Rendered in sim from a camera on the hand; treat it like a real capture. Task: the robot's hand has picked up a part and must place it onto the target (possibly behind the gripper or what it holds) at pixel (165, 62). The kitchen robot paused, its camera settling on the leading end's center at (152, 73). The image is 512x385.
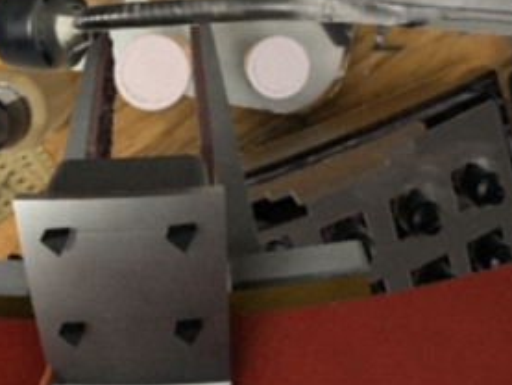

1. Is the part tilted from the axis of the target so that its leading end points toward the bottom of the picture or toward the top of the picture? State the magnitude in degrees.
Hard to tell from this view: somewhere between 11° up and 18° down. A closer look or another angle would help.
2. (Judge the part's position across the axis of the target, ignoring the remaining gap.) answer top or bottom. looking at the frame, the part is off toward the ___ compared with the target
bottom
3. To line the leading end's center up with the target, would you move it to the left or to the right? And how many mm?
right, 2.3 mm
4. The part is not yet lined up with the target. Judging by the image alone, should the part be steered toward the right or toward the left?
Toward the right
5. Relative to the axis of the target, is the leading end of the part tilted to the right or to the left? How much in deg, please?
Unclear from this view: somewhere between 20° left and 9° right. A closer look or another angle would help.
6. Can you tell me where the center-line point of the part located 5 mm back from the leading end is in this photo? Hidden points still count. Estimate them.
(151, 71)
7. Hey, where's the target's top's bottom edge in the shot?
(164, 91)
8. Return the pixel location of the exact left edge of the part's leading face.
(115, 72)
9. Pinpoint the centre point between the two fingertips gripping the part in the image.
(153, 50)
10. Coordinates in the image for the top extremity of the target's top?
(164, 33)
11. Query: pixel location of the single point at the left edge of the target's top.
(135, 62)
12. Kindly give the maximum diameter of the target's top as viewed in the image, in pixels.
58 px
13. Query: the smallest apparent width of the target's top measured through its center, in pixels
57 px
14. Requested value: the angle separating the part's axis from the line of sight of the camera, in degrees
6°
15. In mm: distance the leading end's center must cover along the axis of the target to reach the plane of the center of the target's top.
Unclear from nearly end-on: probably 24 to 46 mm. A side view would help.
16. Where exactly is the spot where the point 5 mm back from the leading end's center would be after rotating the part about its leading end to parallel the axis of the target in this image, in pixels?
(151, 74)
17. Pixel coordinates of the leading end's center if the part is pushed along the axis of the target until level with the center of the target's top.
(158, 66)
